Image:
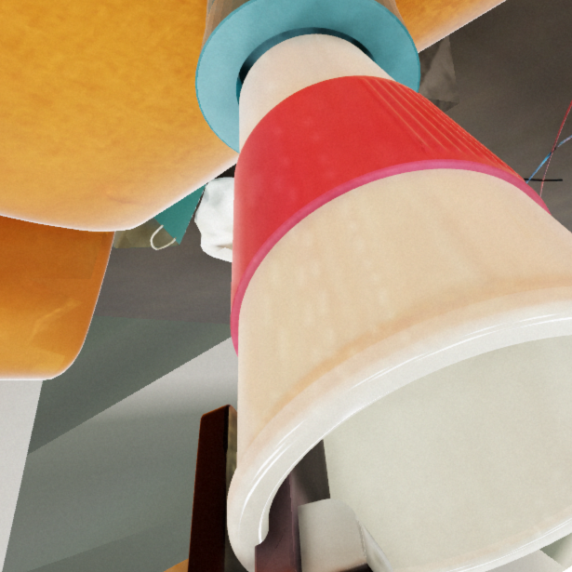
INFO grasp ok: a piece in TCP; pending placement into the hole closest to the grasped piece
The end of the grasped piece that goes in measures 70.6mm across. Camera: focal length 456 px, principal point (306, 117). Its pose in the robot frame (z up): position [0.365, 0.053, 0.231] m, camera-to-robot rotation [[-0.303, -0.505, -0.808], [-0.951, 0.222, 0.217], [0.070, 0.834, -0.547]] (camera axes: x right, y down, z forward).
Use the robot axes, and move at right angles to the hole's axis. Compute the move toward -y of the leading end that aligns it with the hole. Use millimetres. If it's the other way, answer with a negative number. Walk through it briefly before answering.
Move to the right ≈ -0.3 mm, along [-0.23, -0.97, -0.02]
Move further from the camera ≈ 0.1 mm, along [-0.93, 0.21, 0.30]
y: -0.3 × -0.97 + 0.1 × 0.21 = 0.3 mm
Final answer: -0.3

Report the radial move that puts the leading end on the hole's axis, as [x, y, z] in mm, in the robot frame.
[0.0, 0.3, 0.0]

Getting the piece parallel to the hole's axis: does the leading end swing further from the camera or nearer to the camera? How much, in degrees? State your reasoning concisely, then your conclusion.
If it were straight, the piece would be seen about 38° from end-on
It's seen about 28° from end-on
Its back end leans 38 - 28 = 10° nearer to the camera, so its leading end points further from the camera
Final answer: 10° nearer

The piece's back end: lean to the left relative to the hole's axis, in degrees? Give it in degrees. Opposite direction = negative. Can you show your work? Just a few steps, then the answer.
Leading end at (311, 102)
50 mm back along its center line: (335, 158)
If it were straight, that would be at (320, 179)
The difference has a component of 17.6 px to the right
At about 2.57 px/mm, that's 17.6 / 2.57 = 6.8 mm
Its back end leans asin(6.8 / 50) = 8° that way, so its leading end points to the left
Final answer: -8

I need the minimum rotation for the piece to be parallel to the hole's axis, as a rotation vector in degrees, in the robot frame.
[-10, -8, 2]

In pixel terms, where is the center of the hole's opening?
(309, 92)

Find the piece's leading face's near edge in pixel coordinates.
(301, 34)

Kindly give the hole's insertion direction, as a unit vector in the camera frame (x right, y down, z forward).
[-0.07, -0.63, 0.77]

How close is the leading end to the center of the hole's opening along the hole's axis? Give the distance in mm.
8.2 mm

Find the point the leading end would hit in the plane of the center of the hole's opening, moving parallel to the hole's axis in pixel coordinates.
(309, 92)
